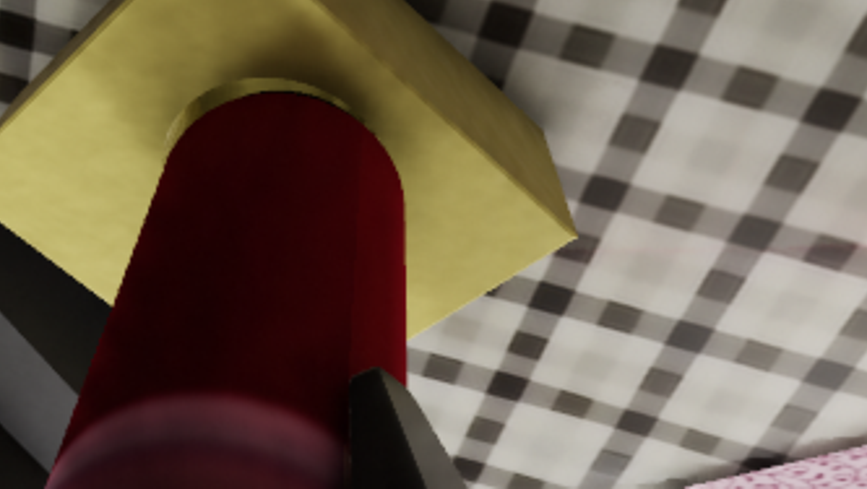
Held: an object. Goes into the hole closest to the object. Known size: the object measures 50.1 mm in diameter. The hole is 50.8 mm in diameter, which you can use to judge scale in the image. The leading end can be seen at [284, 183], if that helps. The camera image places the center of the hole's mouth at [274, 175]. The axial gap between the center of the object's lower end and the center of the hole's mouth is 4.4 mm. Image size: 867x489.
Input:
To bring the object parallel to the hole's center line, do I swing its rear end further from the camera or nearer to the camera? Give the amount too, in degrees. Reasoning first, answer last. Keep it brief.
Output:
If it were straight, the object would be seen about 42° from end-on
It's seen about 33° from end-on
Its rear end leans 42 - 33 = 9° nearer to the camera, so its leading end points further from the camera
Answer: 9 deg further

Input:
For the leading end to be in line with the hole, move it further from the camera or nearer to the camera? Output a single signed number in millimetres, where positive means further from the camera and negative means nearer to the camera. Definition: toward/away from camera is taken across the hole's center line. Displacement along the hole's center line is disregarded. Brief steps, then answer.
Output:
Leading end at [284, 183], hole at [274, 175]
Gap along the axis ≈ 4.4 mm
Pushed straight in, it lands at [287, 169]
Its miss has a component of 8.5 px nearer to the camera
Scale that way ≈ 3.6 px/mm
Offset = 8.5 / 3.6 = 2.4 mm
Answer: +2.4

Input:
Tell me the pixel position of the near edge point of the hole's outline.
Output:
[292, 80]

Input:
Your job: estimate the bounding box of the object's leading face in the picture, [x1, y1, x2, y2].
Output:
[182, 88, 389, 273]

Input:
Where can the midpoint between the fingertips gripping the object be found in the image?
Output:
[221, 443]

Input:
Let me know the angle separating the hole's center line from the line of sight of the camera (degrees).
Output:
41

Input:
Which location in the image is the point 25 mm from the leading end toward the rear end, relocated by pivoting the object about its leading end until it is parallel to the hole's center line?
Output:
[266, 279]

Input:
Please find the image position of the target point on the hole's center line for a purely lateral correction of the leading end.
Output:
[271, 189]
